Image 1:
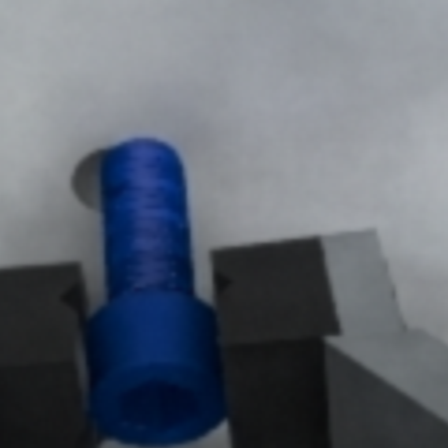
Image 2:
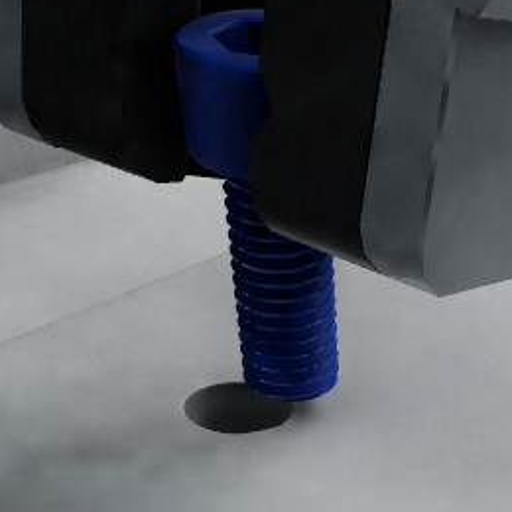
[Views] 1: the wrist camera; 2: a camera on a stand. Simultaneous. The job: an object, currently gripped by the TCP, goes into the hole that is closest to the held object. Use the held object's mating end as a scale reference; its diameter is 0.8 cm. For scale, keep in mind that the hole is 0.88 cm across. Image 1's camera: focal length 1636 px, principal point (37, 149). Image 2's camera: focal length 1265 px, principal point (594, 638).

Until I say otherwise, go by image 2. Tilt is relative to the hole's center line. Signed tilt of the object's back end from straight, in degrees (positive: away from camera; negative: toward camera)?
-5.1°
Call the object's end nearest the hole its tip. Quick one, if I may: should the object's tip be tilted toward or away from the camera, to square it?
Toward
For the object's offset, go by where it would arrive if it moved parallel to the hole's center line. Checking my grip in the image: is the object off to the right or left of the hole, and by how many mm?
Right, 4.6 mm
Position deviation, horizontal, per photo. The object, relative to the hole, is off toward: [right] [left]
Right
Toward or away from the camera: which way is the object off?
Away from the camera
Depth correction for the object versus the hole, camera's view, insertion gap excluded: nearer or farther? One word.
nearer
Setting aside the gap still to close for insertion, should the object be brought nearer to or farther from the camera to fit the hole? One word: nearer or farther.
nearer
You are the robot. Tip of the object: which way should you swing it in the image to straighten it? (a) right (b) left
b
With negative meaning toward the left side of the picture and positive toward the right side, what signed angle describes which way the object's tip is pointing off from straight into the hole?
+2.8°
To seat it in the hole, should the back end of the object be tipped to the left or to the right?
right
